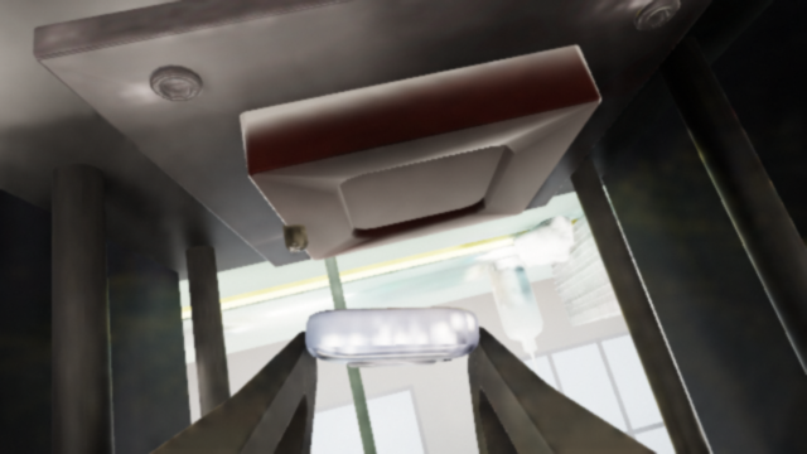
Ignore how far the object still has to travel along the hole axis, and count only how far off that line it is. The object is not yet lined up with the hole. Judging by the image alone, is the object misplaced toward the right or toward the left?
Toward the left
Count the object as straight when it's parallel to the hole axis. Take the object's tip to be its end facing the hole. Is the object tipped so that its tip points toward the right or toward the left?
Its tip points toward the right.
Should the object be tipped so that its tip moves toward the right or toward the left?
Its tip should move toward the left.
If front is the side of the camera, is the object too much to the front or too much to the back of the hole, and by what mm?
Too much to the front, 8 mm.
